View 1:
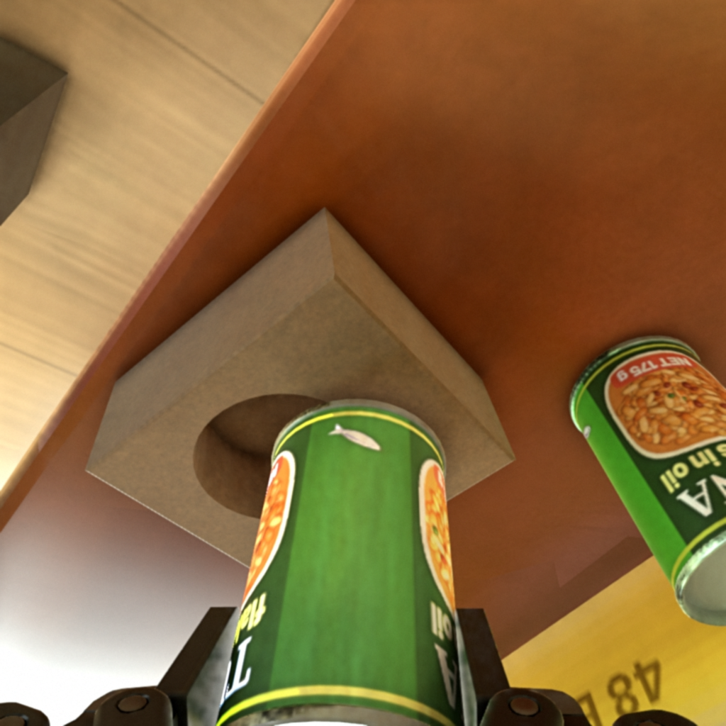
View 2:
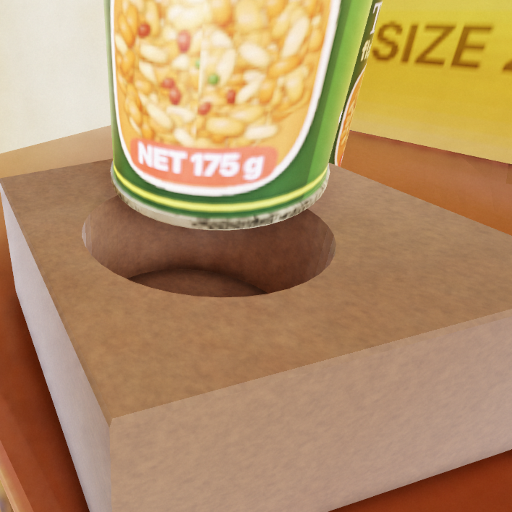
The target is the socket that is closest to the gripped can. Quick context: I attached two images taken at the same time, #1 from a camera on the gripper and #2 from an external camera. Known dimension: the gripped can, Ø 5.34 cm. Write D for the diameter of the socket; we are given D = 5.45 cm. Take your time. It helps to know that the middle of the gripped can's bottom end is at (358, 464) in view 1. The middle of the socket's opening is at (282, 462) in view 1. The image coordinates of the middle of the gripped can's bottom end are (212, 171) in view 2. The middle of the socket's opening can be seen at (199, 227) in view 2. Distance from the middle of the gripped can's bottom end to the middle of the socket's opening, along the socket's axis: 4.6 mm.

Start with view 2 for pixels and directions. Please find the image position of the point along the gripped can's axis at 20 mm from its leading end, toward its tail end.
(218, 97)
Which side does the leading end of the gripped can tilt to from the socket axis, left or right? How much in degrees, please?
1 deg right
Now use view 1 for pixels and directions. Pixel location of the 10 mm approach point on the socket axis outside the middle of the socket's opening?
(282, 485)
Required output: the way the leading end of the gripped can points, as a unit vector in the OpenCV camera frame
[0.04, -0.59, 0.81]
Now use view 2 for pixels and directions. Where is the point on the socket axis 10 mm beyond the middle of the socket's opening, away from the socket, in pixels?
(203, 187)
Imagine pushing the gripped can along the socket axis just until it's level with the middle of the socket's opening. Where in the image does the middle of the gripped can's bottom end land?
(210, 187)
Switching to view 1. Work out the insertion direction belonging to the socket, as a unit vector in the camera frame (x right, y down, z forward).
[-0.11, -0.58, 0.81]
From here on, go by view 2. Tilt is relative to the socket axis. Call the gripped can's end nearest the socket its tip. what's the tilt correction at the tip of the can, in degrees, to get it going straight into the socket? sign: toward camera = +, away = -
+9°
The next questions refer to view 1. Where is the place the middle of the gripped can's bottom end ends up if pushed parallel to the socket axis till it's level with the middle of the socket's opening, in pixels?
(357, 454)
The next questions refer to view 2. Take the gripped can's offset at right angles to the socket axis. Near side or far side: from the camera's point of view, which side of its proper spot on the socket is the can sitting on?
Far side
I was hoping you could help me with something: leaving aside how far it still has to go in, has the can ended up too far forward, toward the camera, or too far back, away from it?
back
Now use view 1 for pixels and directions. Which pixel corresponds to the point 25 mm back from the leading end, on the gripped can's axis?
(354, 529)
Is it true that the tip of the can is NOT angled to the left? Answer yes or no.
yes
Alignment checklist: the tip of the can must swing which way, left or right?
left
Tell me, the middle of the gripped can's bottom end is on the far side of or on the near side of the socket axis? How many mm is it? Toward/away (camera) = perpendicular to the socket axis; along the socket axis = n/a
0.6 mm to the near side
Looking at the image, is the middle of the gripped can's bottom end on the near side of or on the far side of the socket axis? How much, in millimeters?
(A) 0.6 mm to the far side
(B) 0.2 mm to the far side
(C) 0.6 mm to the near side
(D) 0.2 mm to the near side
C
